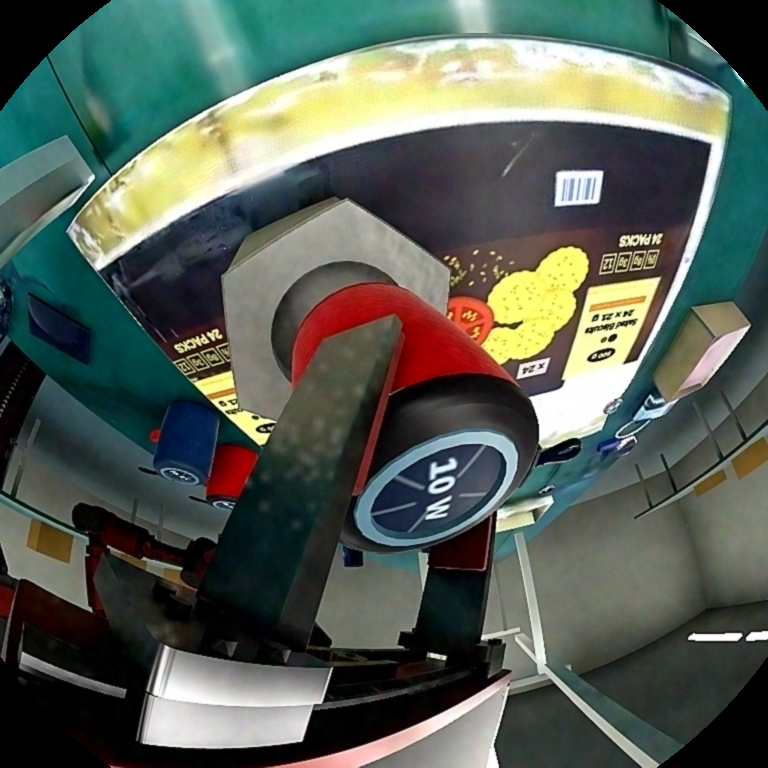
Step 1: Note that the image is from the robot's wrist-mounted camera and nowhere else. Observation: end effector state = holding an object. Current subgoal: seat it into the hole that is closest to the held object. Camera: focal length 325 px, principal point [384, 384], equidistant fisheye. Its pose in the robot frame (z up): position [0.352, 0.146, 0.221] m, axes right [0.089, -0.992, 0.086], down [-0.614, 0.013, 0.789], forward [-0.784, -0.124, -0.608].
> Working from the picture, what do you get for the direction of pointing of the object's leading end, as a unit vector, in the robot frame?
[-0.33, 0.17, -0.93]

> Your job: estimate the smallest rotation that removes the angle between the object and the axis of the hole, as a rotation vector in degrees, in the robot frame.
[5, 7, 0]

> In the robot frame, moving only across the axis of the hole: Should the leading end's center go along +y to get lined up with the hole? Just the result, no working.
Yes

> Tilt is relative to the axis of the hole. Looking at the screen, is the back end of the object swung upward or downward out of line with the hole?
downward

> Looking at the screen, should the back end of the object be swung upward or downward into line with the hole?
upward

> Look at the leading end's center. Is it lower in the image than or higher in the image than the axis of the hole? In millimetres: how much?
5.5 mm lower

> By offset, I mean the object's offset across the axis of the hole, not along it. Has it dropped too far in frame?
Yes

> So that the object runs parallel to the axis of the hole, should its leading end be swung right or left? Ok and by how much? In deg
4° left

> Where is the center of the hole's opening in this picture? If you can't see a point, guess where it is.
[345, 334]

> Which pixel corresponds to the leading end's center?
[368, 354]

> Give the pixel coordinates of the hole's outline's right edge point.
[413, 327]

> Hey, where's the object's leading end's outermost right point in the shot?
[436, 348]

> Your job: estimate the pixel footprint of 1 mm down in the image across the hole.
1.8

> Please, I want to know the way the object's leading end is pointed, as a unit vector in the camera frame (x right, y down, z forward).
[-0.27, -0.53, 0.80]

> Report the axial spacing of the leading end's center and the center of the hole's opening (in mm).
18.0

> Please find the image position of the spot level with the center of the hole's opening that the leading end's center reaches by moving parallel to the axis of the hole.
[357, 343]

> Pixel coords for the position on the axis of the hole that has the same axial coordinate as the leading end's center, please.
[355, 345]
